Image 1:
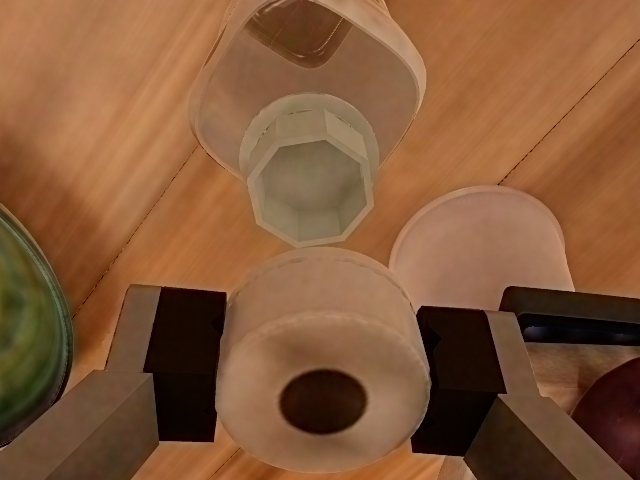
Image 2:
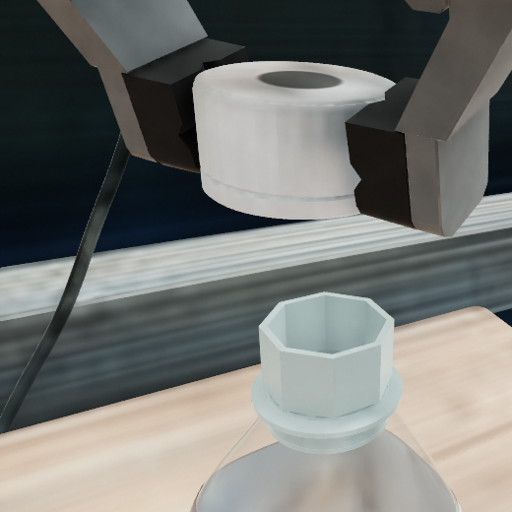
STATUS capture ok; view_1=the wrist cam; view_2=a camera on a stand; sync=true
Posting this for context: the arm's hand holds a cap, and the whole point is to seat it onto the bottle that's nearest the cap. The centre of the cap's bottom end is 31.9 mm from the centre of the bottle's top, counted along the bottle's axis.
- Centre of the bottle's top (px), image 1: (311, 192)
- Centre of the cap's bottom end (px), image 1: (319, 326)
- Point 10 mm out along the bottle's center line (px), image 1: (312, 216)
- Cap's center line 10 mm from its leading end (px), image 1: (321, 367)
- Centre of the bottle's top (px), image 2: (328, 322)
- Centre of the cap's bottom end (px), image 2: (303, 184)
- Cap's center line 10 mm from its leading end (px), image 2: (302, 125)
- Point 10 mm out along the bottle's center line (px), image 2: (328, 277)
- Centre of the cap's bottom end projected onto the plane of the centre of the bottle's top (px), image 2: (308, 344)
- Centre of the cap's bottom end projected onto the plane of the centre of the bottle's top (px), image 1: (313, 231)
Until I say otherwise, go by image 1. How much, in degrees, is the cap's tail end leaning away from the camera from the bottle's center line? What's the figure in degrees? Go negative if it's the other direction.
0
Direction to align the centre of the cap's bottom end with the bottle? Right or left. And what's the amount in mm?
0 mm
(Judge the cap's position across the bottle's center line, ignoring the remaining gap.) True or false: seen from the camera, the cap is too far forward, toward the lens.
False
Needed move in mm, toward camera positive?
9 mm
